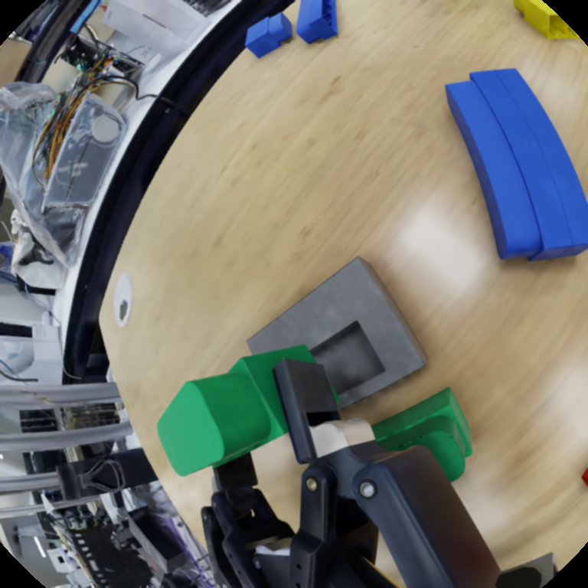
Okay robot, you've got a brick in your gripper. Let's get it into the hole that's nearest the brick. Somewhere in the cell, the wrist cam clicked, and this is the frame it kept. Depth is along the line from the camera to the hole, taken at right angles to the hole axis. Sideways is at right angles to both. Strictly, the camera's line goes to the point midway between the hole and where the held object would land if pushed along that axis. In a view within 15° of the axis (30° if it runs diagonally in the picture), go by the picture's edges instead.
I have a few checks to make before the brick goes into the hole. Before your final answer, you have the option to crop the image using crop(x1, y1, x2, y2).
crop(120, 180, 480, 540)
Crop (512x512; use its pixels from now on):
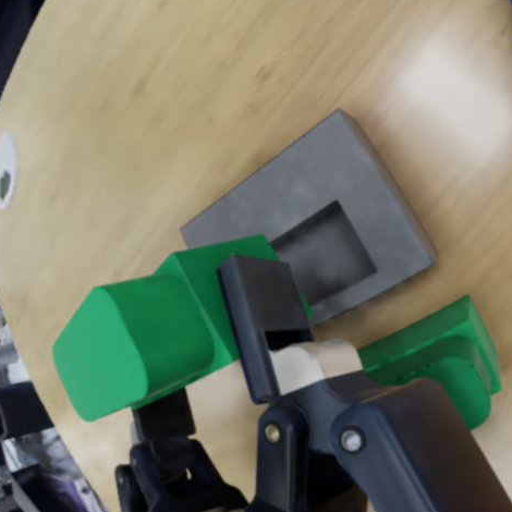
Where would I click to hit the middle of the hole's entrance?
(293, 272)
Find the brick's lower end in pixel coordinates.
(231, 314)
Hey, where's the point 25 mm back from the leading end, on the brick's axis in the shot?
(179, 335)
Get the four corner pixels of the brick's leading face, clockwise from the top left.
(171, 311), (262, 232), (315, 313), (207, 375)
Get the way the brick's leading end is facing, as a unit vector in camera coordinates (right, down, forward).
[0.63, 0.01, 0.78]
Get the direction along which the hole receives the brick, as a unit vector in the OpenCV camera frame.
[0.54, 0.09, 0.84]
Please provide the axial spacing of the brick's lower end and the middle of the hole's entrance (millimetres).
32
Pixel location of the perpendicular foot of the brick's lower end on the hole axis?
(252, 288)
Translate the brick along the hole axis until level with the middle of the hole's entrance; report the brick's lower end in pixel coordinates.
(273, 296)
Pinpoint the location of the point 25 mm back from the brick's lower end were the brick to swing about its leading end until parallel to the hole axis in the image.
(185, 332)
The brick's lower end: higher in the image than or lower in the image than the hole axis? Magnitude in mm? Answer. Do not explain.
6 mm lower
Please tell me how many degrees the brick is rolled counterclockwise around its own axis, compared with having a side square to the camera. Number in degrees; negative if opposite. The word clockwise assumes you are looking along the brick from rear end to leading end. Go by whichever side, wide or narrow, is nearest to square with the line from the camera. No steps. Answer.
+9
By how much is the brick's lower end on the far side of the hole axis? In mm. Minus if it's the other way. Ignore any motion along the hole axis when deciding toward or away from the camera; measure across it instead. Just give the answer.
+13
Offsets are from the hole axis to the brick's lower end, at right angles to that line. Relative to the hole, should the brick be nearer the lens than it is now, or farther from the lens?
Nearer
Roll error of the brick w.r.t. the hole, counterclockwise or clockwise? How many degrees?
6° counterclockwise
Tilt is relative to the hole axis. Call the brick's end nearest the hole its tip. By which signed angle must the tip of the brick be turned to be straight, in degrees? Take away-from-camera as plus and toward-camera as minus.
+8°
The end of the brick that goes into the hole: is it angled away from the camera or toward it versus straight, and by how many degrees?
Toward the camera, 8°
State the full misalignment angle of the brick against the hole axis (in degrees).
8
